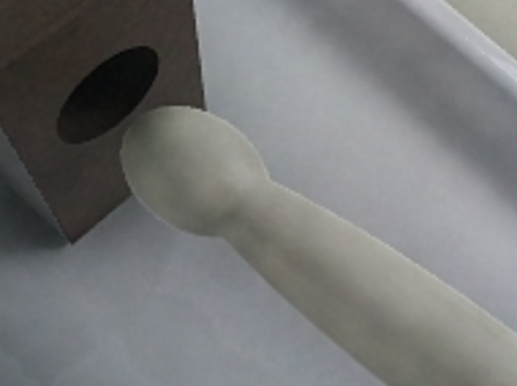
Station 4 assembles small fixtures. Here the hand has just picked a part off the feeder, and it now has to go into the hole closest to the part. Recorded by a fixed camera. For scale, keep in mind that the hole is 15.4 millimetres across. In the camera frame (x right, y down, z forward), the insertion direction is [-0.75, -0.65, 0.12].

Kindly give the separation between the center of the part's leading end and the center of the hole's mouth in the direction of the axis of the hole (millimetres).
4.0 mm

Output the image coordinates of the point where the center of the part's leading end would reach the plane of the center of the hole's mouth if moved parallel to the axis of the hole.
(111, 105)

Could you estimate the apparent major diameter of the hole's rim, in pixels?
129 px

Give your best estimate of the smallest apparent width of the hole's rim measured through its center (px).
57 px

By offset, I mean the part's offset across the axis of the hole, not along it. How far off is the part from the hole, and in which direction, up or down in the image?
0.8 mm down

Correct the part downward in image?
No

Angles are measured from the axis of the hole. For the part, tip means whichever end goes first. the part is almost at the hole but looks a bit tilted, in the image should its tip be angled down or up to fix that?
its tip should be angled up.

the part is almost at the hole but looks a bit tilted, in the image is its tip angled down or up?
its tip is angled down.

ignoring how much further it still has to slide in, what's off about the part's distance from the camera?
it's too far

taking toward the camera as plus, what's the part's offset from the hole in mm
-2.2 mm

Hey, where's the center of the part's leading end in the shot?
(133, 126)

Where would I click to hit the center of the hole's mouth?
(109, 95)

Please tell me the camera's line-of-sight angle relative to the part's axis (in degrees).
68.3°
